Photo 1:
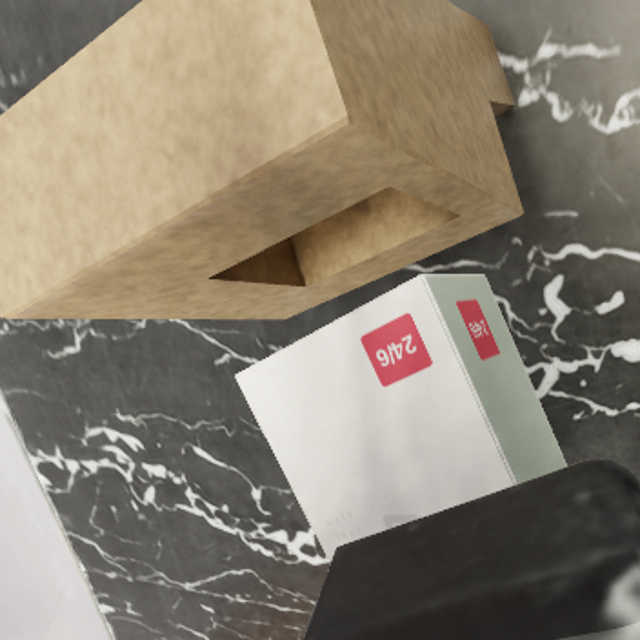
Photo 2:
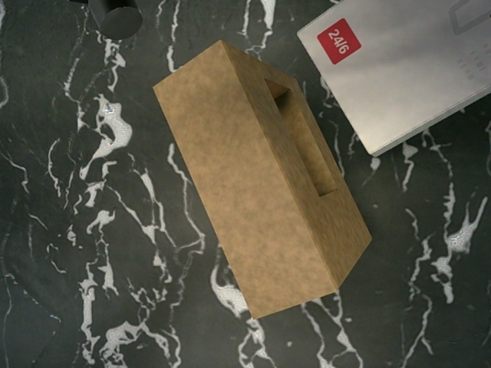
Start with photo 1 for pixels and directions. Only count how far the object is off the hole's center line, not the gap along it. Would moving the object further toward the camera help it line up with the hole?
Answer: No

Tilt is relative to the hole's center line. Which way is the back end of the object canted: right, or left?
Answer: It's canted right.
